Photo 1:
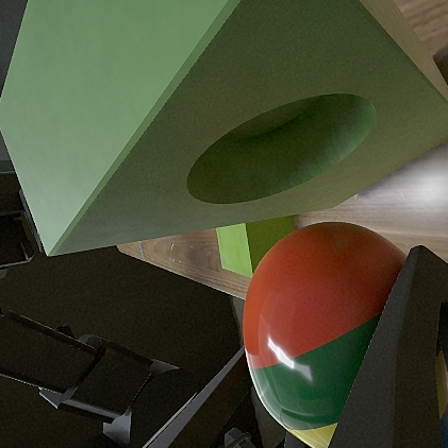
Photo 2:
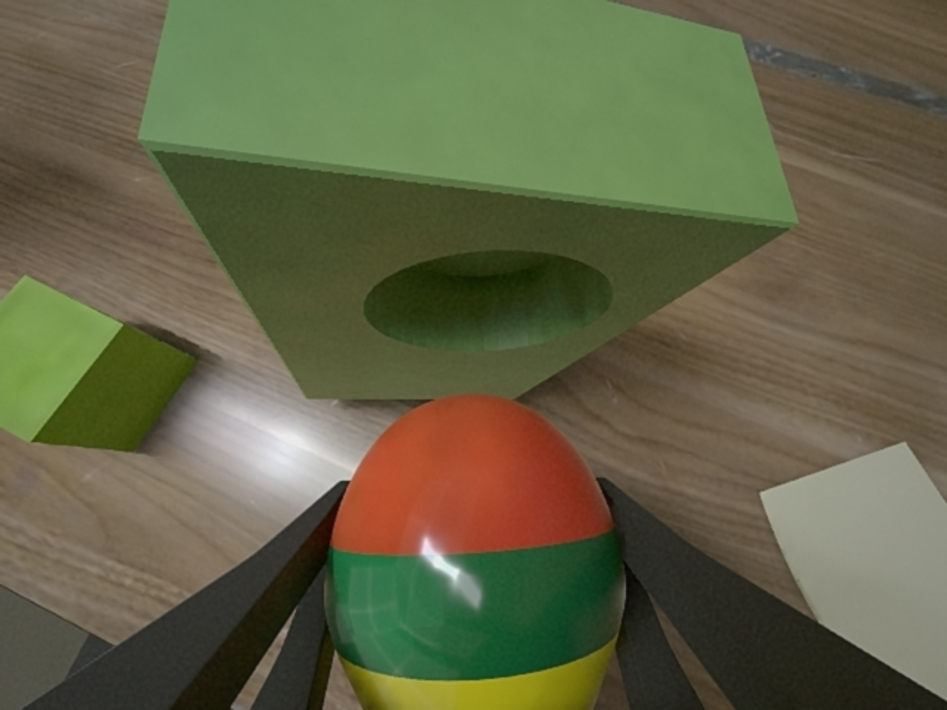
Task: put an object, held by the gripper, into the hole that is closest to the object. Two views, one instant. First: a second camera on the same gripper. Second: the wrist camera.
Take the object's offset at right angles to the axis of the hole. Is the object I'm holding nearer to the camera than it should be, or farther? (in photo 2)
It's nearer than it should be.

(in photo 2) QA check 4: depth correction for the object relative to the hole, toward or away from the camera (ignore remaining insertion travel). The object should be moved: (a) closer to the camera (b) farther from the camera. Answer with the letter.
b

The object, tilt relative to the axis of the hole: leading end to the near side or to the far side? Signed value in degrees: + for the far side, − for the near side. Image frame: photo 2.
-1

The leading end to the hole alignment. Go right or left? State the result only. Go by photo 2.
right

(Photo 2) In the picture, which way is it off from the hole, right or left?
left
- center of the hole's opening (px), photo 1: [288, 159]
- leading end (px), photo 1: [297, 230]
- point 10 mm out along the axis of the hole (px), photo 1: [301, 186]
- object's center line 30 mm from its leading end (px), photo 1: [338, 315]
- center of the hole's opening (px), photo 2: [487, 314]
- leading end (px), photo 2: [467, 396]
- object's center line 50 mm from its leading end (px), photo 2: [478, 639]
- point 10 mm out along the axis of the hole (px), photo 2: [489, 351]
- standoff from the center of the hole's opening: 22.2 mm
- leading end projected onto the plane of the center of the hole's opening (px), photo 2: [463, 309]
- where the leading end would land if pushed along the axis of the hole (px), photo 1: [269, 170]

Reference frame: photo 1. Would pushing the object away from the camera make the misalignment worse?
Yes

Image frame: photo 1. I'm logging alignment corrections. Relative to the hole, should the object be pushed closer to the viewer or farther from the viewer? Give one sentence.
It should be pushed closer to the viewer.
